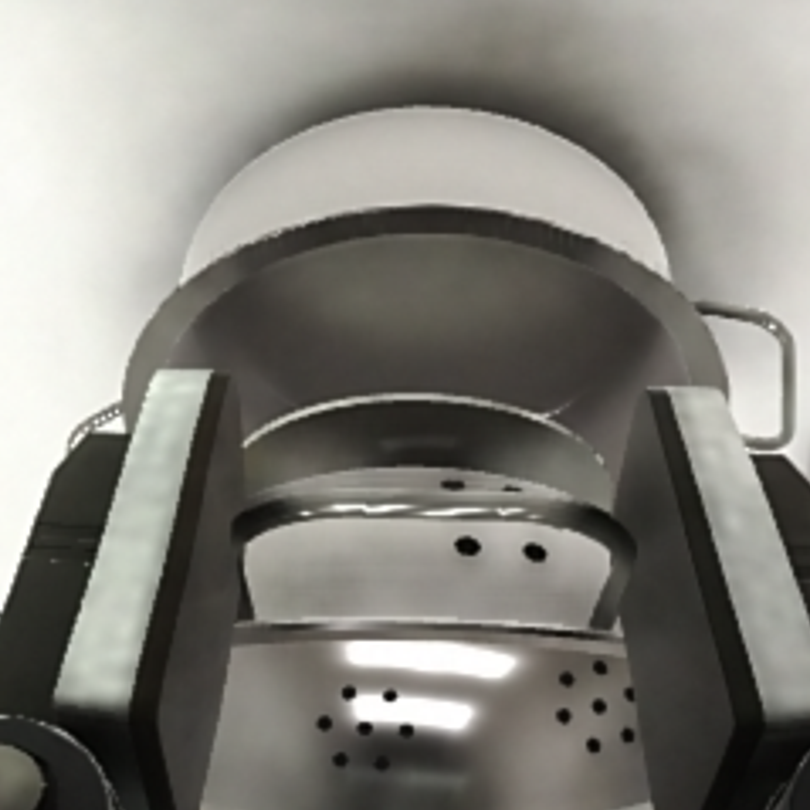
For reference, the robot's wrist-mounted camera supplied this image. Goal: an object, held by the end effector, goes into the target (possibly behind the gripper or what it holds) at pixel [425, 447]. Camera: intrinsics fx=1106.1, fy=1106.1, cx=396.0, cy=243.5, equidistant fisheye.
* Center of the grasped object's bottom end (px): (417, 501)
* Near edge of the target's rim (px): (427, 234)
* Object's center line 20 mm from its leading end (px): (415, 627)
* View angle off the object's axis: 61 degrees
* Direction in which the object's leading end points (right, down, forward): [0.02, -0.74, 0.67]
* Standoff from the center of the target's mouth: 18.7 mm
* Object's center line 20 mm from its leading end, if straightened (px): (415, 619)
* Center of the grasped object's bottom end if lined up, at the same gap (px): (425, 541)
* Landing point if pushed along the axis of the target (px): (418, 405)
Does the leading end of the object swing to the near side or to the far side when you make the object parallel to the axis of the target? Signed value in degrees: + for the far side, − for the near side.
8
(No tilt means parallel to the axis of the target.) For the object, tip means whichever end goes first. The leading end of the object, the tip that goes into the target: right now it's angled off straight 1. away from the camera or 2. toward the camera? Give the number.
2
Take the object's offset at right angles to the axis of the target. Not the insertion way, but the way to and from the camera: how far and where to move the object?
10.5 mm farther from the camera
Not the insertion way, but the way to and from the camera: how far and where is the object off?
10.5 mm too close to the camera
